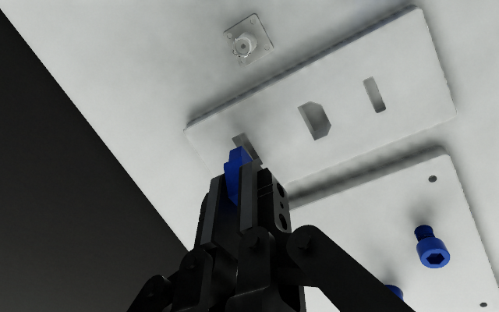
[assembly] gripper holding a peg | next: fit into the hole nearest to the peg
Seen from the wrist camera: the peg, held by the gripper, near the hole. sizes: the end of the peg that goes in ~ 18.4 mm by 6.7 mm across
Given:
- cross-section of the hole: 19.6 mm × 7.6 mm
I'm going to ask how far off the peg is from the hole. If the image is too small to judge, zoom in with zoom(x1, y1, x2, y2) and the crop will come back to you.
zoom(190, 100, 290, 200)
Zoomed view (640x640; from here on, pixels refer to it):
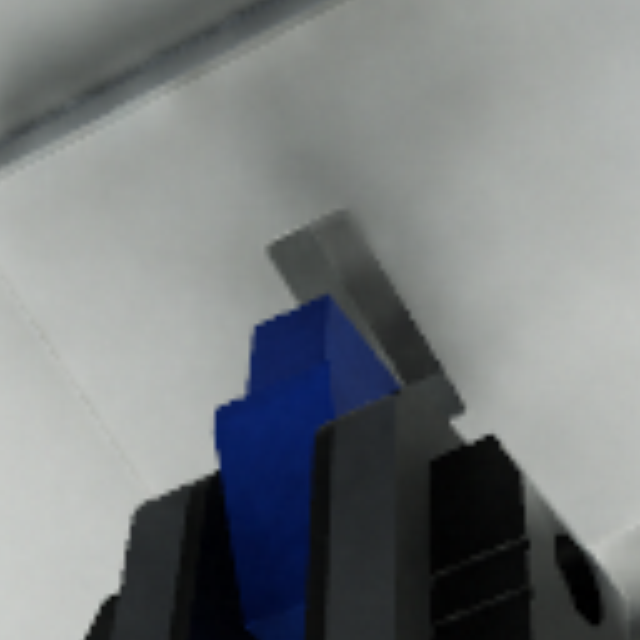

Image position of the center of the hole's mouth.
[366, 330]

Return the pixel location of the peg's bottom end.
[353, 389]

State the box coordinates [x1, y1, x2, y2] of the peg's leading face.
[252, 293, 450, 478]

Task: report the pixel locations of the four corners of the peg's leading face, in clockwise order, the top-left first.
[252, 326], [328, 293], [450, 449], [377, 478]

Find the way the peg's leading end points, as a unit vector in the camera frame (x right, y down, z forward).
[0.03, -0.67, 0.74]

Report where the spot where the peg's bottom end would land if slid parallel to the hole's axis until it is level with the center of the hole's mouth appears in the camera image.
[364, 362]

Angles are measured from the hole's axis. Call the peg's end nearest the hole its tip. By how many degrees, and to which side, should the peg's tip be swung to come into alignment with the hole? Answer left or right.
12 degrees, right

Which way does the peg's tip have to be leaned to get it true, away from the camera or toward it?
Away

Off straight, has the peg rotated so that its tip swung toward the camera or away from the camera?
Toward the camera

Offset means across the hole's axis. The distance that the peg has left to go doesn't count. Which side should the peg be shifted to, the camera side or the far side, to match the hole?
The camera side, 3 mm.

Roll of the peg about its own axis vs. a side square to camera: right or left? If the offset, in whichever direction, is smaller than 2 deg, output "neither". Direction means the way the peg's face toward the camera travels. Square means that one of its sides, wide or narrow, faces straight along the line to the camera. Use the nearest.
left

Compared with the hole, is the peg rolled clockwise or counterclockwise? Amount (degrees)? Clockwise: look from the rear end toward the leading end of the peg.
clockwise, 1 deg
